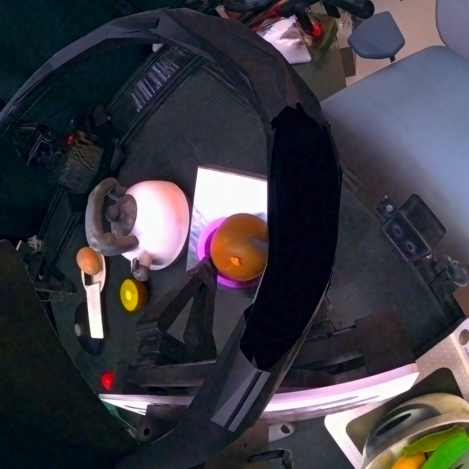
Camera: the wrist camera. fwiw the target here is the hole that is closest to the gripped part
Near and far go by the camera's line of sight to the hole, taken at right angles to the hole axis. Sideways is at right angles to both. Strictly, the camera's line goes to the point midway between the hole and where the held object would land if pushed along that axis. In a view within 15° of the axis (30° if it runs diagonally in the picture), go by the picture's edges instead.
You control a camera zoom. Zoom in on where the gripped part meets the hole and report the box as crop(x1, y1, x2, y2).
crop(170, 160, 320, 310)
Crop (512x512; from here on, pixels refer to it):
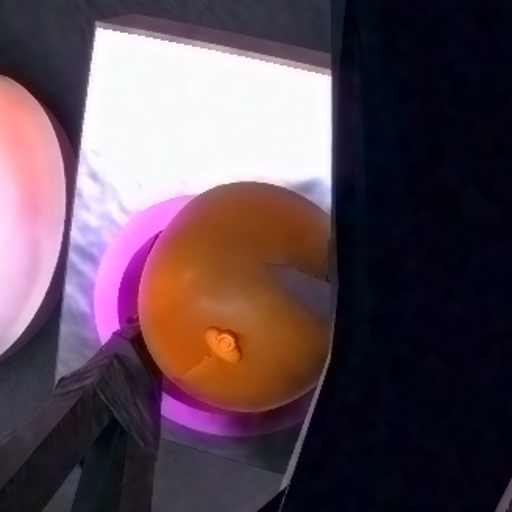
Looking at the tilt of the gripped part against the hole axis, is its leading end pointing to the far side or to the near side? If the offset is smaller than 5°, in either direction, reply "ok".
ok
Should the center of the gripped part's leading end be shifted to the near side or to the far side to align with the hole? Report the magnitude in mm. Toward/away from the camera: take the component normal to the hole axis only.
Far side, 15 mm
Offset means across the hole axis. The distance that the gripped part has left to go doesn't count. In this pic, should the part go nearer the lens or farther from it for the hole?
Farther
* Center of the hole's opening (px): (219, 322)
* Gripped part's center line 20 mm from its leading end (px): (239, 317)
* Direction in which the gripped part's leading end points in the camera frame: [0.25, -0.34, 0.91]
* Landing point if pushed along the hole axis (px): (260, 279)
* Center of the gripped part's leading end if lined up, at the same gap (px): (219, 323)
